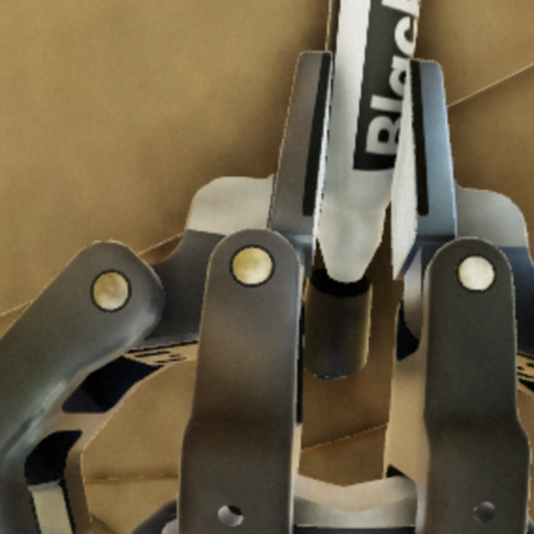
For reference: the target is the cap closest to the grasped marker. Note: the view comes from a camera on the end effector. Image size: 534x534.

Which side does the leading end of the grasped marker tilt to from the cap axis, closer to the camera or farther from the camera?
farther
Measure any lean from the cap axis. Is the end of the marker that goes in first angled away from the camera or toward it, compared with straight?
away
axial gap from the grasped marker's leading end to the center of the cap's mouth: 2.7 mm
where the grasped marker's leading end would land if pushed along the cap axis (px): [343, 283]
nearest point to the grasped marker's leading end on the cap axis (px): [341, 271]
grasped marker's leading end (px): [344, 272]
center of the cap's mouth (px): [339, 281]
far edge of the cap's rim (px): [341, 268]
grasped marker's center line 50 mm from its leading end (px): [369, 54]
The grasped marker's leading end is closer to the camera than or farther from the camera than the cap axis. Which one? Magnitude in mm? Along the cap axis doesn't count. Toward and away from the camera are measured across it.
closer, 0.3 mm
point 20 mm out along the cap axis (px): [350, 203]
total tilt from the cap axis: 4°
